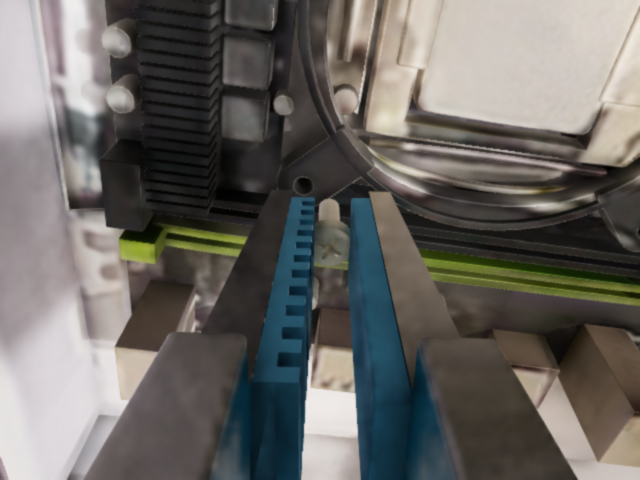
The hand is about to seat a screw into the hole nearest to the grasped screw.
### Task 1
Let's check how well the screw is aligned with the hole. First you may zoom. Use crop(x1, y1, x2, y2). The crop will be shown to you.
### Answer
crop(250, 120, 400, 270)
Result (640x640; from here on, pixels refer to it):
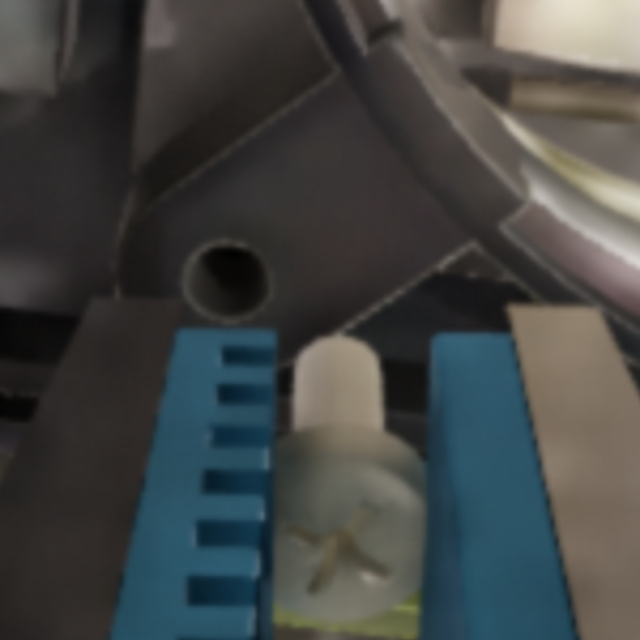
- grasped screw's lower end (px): (337, 369)
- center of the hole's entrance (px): (227, 282)
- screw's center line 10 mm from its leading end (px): (338, 482)
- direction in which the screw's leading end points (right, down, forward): [0.01, -0.53, 0.85]
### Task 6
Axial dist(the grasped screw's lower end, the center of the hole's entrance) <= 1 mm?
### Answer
no
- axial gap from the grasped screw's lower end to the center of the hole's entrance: 13.2 mm
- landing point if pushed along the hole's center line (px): (342, 244)
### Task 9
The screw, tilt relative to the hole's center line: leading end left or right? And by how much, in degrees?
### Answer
1.1° left
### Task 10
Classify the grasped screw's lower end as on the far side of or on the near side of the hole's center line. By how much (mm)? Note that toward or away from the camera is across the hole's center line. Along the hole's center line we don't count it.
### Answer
2.7 mm to the near side
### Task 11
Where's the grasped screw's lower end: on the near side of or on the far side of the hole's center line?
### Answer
near side
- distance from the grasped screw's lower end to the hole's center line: 6.3 mm
